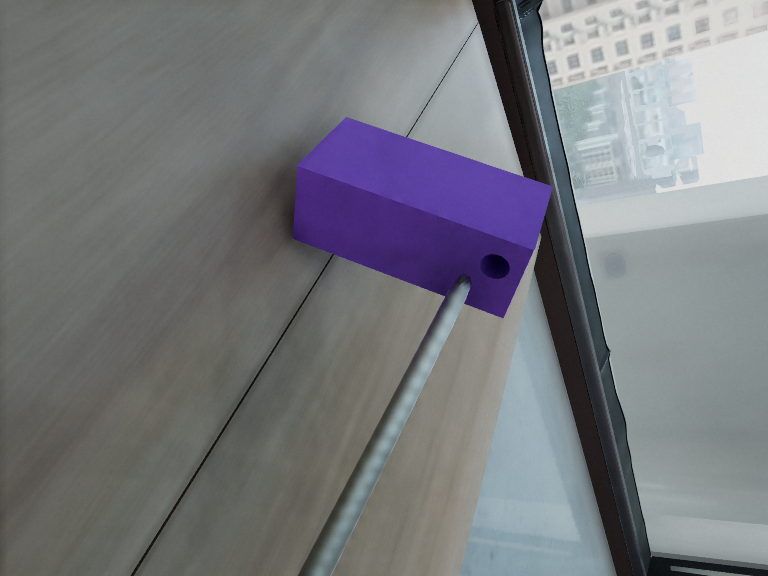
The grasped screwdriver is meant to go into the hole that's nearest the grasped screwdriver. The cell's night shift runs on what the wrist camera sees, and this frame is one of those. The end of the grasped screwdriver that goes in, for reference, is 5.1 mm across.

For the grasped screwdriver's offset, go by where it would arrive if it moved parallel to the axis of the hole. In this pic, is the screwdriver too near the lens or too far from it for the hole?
Too far
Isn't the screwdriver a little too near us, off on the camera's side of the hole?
No
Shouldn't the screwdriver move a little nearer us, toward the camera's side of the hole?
Yes
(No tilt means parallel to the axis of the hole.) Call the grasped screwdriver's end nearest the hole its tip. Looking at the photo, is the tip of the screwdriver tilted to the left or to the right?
To the right.
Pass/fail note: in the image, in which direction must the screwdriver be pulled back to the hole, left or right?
Right
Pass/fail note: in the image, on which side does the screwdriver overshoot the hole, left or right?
Left
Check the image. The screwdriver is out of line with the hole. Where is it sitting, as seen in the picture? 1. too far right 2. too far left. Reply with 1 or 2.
2
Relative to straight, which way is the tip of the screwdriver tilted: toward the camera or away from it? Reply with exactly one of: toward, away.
toward
